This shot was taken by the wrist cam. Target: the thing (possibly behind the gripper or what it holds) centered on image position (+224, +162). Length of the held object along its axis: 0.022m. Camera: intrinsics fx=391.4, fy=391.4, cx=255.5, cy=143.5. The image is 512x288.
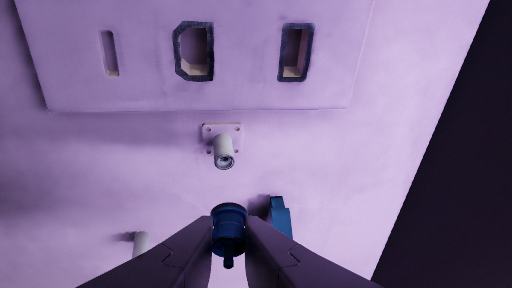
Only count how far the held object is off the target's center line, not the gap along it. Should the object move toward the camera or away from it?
toward
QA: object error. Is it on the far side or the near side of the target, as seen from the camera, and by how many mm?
Far side, 3 mm
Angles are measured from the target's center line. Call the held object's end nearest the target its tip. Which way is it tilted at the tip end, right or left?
right
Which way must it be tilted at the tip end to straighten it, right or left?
left
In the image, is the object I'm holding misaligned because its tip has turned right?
Yes
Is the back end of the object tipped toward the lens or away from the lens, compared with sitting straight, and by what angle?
Away from the lens, 3°
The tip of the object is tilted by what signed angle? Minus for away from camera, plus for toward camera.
+3°
